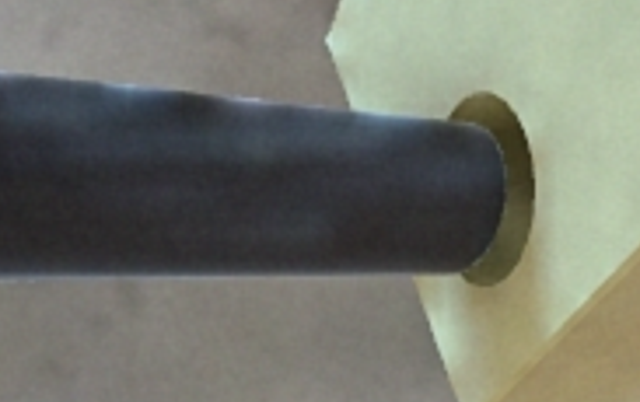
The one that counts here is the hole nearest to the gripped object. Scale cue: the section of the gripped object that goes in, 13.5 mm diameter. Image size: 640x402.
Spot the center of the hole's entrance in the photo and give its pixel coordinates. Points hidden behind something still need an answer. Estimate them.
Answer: (478, 191)
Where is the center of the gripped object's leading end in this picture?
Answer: (464, 200)
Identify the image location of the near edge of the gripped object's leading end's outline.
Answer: (513, 196)
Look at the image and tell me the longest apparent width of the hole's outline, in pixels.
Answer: 196 px
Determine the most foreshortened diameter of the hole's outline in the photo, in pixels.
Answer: 103 px
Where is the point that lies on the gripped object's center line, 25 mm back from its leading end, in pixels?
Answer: (157, 185)
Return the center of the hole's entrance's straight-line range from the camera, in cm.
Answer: 8.2 cm
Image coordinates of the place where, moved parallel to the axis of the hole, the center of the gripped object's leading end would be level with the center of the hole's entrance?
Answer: (482, 198)
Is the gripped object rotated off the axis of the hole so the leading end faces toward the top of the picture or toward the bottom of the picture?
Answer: down
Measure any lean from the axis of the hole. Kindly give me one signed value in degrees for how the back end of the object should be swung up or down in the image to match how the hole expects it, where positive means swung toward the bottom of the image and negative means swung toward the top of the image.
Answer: +8°
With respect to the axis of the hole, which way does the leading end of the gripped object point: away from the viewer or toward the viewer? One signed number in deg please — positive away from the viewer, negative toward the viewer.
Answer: +5
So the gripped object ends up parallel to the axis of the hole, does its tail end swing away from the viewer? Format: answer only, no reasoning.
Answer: yes
